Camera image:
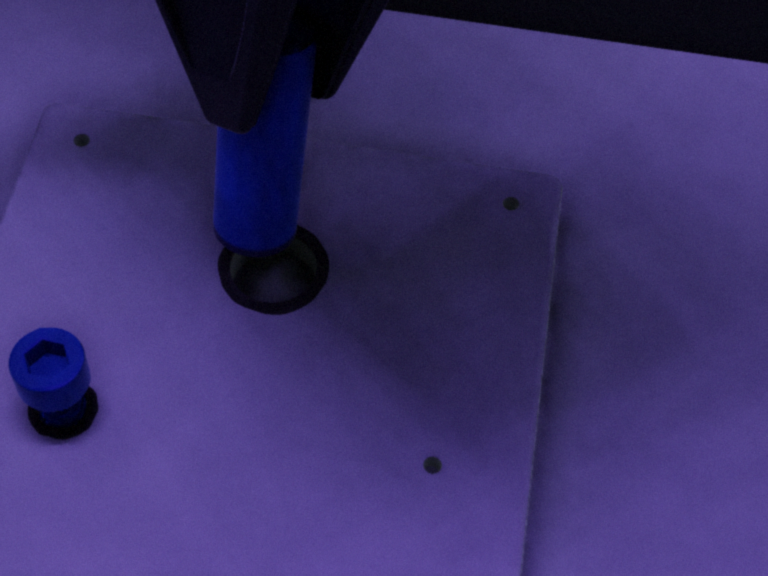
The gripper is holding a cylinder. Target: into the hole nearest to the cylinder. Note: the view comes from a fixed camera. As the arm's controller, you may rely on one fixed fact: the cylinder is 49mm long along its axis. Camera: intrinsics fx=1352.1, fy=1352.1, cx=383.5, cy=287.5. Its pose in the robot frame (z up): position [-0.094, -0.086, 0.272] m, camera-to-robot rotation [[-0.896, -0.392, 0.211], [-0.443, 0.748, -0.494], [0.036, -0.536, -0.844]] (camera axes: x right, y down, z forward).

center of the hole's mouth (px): [273, 265]
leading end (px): [254, 228]
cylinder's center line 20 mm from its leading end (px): [260, 152]
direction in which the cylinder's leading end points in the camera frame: [-0.12, 0.66, 0.74]
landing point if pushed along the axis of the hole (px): [256, 251]
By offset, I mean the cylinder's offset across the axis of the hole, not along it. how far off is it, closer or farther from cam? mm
farther, 4 mm
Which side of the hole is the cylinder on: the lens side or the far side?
the far side
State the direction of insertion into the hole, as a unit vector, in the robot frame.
[0.00, 0.00, -1.00]
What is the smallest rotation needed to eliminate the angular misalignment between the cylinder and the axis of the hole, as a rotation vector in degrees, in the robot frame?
[-10, 1, 0]
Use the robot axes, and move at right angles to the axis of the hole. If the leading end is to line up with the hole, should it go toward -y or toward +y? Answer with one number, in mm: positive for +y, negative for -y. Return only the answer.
2
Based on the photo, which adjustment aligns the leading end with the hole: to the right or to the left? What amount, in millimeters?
3 mm right
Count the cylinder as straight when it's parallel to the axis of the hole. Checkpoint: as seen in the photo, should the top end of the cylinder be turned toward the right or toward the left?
left
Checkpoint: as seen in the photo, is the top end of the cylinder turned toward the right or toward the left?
right
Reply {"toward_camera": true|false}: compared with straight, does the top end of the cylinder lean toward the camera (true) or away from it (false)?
{"toward_camera": false}
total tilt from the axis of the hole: 10°
